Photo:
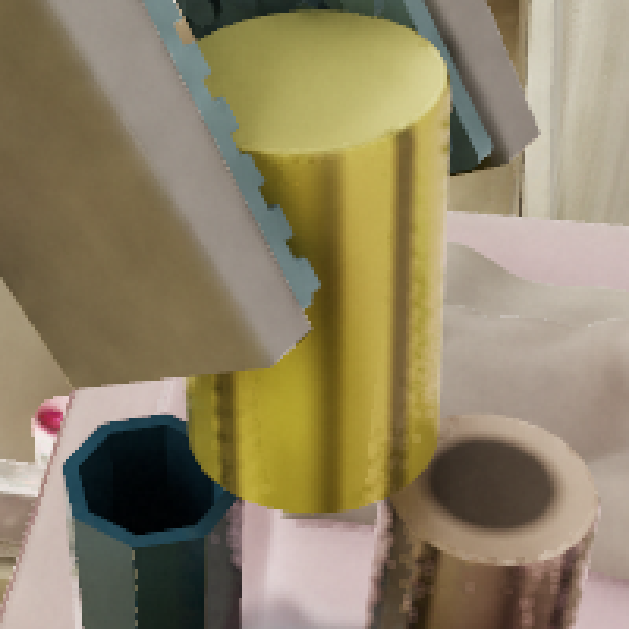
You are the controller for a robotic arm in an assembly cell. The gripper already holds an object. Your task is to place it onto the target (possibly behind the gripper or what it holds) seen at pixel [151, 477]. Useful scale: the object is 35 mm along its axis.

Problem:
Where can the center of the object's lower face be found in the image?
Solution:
(311, 429)

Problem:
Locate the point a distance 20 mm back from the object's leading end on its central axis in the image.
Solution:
(306, 241)

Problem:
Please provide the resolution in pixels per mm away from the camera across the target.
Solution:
8.4

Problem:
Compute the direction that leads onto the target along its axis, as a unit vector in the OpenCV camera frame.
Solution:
[0.11, 0.74, 0.66]

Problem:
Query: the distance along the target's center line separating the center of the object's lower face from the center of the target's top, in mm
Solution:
5.8

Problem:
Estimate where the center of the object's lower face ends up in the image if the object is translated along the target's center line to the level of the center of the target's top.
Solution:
(308, 474)

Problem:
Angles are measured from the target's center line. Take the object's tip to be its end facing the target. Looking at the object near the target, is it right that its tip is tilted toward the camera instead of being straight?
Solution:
Yes

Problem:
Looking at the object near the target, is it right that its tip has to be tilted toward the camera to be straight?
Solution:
No

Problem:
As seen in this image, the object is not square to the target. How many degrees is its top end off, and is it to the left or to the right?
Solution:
3 degrees, to the left

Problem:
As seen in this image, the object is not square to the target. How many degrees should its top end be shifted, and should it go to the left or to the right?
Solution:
3 degrees, to the right
